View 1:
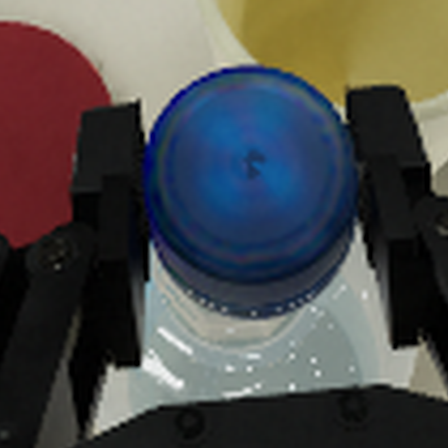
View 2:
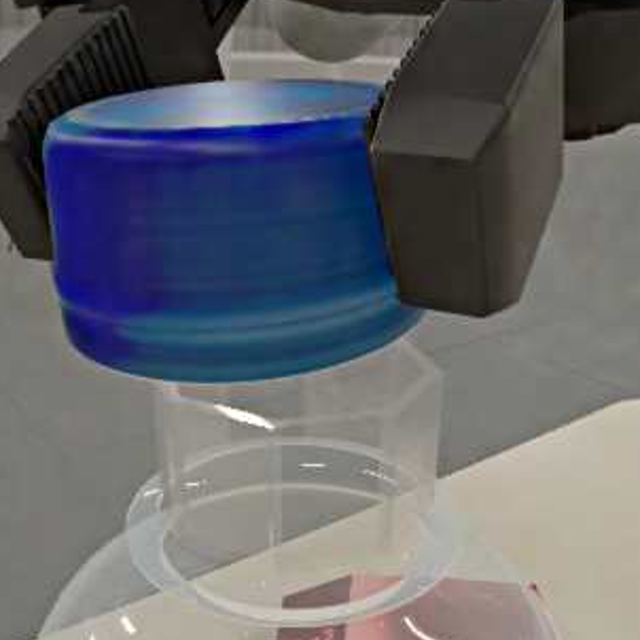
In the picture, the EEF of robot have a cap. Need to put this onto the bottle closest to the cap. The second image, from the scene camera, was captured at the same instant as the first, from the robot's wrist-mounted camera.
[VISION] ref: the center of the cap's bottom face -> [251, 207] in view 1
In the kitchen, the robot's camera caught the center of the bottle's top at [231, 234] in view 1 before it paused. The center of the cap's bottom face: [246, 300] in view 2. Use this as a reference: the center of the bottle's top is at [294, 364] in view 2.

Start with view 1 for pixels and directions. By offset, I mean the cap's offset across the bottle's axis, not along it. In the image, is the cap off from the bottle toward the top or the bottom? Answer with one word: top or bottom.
top

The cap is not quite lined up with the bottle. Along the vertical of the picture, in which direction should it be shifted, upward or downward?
Downward

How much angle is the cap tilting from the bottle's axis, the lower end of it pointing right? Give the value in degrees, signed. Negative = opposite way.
-1

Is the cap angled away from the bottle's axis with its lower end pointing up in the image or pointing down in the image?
Down

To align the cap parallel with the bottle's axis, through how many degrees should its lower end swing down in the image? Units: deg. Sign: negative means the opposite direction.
-6

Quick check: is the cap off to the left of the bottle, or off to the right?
It's off to the right.

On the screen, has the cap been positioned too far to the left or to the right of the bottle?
It has been positioned too far to the right.
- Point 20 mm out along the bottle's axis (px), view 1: [225, 201]
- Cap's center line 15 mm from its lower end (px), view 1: [249, 168]
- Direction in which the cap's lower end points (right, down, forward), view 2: [-0.04, 0.89, 0.46]
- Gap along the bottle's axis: 5.9 mm
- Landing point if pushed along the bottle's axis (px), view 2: [247, 365]
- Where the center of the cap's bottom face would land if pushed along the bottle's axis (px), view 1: [252, 217]
